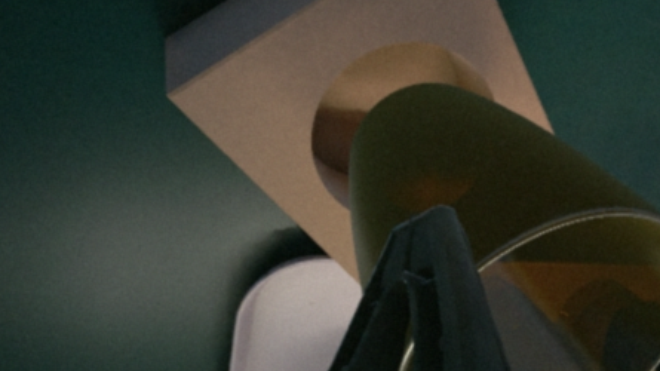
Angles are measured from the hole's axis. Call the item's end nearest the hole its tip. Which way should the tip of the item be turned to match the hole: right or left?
Left
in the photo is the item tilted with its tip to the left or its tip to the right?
right
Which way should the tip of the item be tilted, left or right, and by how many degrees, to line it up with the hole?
Left, 3 degrees
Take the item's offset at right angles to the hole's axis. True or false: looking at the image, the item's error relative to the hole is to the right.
True
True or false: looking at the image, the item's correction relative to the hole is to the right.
False
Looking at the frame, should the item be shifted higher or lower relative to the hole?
Higher
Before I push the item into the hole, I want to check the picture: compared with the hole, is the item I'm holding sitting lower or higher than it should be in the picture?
lower
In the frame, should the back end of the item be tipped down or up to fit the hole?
up
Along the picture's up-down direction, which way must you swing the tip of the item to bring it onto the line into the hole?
Downward
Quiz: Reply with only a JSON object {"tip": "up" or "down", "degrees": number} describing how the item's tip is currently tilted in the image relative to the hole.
{"tip": "up", "degrees": 3}
